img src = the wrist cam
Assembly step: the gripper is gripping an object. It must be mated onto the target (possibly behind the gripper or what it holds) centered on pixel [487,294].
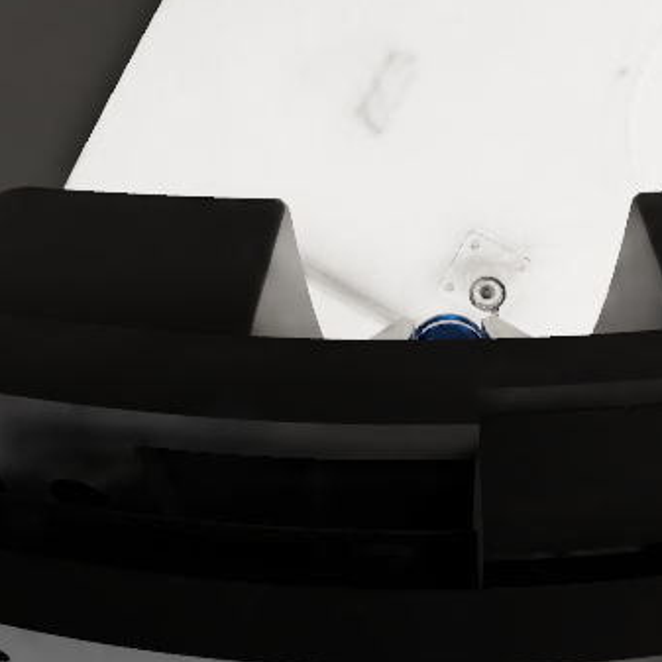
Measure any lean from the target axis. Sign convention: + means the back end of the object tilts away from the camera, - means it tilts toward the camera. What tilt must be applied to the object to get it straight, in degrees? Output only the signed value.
+12
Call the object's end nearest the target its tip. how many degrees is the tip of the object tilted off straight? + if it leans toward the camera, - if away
-12°
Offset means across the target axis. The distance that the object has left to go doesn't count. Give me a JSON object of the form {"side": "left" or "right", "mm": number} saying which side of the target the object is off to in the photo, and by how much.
{"side": "left", "mm": 8.9}
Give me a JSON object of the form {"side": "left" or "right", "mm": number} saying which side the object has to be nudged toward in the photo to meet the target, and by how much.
{"side": "right", "mm": 8.9}
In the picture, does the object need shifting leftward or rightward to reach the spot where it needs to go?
It needs shifting rightward.
